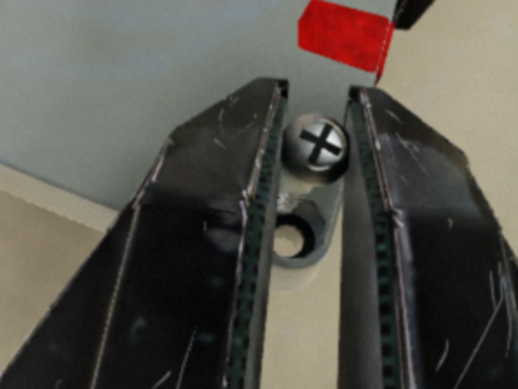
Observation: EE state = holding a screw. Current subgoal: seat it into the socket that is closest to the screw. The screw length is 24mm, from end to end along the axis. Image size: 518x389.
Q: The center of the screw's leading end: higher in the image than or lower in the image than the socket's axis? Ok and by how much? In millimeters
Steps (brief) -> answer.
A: Lower end at (279, 200), socket at (292, 227)
Gap along the axis ≈ 1.6 mm
Pushed straight in, it lands at (278, 203)
Its miss has a component of 22.6 px up in the image
Scale that way ≈ 7.5 px/mm
Offset = 22.6 / 7.5 = 3.0 mm
So: Higher, 3.0 mm
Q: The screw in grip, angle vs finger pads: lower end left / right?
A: Left
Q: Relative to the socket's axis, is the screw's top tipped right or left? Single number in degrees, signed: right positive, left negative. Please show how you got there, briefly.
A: Lower end at (279, 200)
20 mm back along its center line: (312, 155)
If it were straight, that would be at (298, 150)
The difference has a component of 14.2 px right
At about 9.97 px/mm, that's 14.2 / 9.97 = 1.4 mm
Its top leans asin(1.4 / 20) = 4° that way, so its lower end points left
So: 4
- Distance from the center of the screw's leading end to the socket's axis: 3.5 mm
